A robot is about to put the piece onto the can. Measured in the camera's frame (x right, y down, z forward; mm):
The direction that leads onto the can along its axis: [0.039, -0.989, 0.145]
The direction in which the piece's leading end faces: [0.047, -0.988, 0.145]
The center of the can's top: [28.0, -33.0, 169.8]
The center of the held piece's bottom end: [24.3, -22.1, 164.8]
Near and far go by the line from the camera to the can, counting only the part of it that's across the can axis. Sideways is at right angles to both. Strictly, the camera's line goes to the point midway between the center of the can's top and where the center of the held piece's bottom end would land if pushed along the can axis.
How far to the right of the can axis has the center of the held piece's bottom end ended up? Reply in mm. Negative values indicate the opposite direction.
-2.7

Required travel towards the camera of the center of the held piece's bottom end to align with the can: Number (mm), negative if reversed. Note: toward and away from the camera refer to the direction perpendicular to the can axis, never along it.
-3.8

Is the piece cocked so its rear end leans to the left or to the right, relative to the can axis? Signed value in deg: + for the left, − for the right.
0
